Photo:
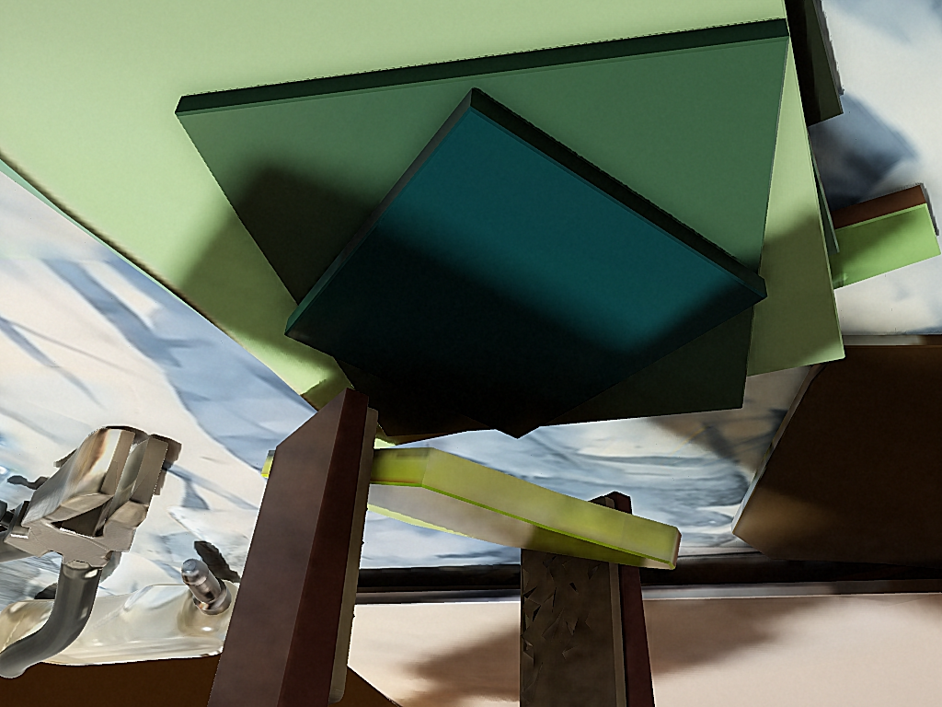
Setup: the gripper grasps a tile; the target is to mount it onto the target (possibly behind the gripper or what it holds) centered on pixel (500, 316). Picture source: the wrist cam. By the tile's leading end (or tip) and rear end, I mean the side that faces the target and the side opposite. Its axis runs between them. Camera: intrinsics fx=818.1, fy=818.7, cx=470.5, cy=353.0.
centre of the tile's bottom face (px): (461, 490)
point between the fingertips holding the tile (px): (459, 478)
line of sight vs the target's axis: 53°
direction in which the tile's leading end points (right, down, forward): [0.26, -0.93, 0.28]
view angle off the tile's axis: 83°
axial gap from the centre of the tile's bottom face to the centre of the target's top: 16 mm
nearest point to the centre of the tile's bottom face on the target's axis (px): (495, 411)
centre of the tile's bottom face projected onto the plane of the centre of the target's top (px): (468, 404)

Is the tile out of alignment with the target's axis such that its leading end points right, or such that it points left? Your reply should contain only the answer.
right

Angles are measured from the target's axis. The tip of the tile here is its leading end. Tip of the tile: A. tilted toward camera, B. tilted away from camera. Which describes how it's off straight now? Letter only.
A

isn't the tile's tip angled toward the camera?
yes

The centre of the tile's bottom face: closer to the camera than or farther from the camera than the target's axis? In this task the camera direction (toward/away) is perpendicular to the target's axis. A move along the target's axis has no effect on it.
farther

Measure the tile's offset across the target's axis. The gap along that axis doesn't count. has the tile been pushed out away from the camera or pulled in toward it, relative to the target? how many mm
pushed out away from the camera, 26 mm
